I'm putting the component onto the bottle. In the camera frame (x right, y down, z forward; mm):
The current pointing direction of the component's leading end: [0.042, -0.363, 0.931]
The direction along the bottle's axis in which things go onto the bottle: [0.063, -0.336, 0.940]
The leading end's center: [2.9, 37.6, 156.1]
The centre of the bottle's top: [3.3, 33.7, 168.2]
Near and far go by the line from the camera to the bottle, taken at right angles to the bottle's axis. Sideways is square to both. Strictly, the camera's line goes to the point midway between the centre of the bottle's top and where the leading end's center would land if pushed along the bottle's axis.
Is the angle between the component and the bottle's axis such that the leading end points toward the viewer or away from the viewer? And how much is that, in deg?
Toward, 2 degrees
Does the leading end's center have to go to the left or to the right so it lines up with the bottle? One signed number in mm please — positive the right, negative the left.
-0.4
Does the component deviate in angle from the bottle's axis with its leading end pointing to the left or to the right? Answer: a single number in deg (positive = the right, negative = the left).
-1
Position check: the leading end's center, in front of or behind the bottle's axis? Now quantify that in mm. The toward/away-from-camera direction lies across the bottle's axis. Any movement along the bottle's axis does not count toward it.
In front, 0.5 mm
